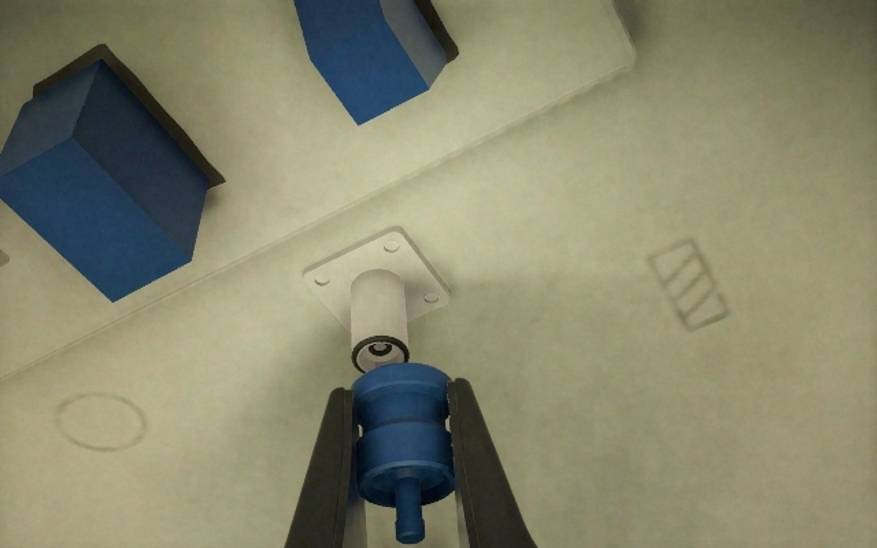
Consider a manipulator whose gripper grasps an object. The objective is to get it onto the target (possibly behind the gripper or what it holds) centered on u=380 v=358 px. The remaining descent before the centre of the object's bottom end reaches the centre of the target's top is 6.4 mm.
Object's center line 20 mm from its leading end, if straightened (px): (408, 507)
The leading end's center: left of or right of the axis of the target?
Right
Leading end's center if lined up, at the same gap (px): (381, 391)
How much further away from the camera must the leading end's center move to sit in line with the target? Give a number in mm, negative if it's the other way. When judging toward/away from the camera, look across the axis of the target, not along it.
0
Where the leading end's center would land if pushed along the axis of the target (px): (399, 355)
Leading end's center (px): (401, 388)
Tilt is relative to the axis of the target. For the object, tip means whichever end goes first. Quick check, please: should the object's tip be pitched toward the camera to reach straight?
No
